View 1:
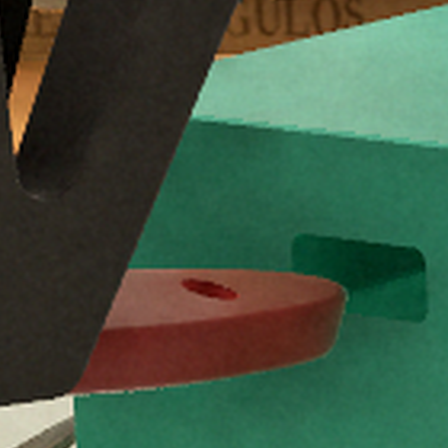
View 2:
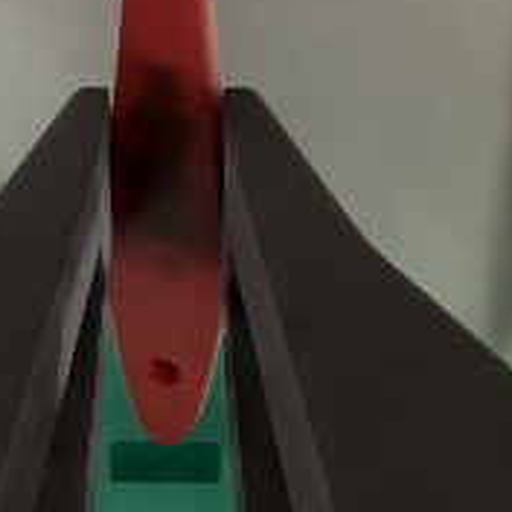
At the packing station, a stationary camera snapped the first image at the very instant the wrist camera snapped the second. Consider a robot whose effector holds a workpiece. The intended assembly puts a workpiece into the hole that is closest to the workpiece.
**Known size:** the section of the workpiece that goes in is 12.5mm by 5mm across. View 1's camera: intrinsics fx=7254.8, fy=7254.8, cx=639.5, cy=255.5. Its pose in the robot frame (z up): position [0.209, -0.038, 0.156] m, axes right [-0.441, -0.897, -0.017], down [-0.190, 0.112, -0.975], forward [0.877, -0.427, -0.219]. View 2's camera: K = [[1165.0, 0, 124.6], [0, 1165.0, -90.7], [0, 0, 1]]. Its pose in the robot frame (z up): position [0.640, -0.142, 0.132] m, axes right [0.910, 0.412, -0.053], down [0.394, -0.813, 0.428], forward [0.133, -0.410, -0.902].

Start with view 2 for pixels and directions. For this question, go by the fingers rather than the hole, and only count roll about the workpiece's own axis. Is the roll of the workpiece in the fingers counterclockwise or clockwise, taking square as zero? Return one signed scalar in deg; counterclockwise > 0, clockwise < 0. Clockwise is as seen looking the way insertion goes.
-14
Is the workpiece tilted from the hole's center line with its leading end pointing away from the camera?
Yes
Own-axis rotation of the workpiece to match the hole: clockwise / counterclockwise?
Counterclockwise
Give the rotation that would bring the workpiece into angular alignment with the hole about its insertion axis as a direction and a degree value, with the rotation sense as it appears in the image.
anticlockwise 14 deg
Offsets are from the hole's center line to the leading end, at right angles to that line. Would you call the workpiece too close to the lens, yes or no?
No
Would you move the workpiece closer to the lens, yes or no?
Yes
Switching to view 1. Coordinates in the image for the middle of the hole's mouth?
[359, 277]
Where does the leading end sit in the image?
[333, 313]
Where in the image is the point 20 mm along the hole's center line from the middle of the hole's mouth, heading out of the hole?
[176, 329]
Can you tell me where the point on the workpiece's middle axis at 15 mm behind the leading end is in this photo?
[197, 322]
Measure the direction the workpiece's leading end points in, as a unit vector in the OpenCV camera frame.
[0.62, -0.04, 0.78]
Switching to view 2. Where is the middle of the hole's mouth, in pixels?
[164, 461]
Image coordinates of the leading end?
[168, 429]
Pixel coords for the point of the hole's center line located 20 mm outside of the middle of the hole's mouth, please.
[165, 332]
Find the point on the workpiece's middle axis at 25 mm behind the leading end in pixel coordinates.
[167, 289]
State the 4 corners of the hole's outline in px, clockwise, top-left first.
[109, 440], [220, 442], [222, 483], [107, 481]
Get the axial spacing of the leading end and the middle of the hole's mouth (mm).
3
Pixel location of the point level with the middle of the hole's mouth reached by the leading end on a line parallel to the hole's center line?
[168, 445]
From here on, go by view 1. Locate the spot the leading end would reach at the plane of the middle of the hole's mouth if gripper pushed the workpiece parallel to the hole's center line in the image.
[356, 306]
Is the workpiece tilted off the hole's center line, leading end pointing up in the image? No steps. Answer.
No
